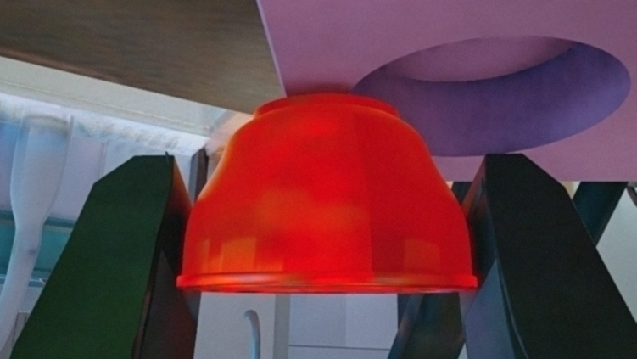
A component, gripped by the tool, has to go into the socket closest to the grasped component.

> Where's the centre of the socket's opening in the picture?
(477, 110)
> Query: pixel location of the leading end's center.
(325, 120)
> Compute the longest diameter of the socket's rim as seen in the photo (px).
289
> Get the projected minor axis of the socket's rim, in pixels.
117
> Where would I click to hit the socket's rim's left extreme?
(343, 115)
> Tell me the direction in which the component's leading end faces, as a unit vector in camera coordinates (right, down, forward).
[0.00, -0.98, 0.22]
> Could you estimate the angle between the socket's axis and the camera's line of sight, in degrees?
66
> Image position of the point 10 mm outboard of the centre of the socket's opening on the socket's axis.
(481, 166)
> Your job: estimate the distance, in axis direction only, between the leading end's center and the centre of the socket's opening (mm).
1
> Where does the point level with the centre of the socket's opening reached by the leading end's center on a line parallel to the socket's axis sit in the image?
(325, 112)
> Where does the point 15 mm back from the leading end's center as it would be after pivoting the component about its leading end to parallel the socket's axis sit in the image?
(323, 205)
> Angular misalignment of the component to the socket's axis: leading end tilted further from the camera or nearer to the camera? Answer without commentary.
nearer
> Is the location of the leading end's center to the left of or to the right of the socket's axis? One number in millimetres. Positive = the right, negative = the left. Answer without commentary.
-25
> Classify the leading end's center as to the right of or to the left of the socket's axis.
left
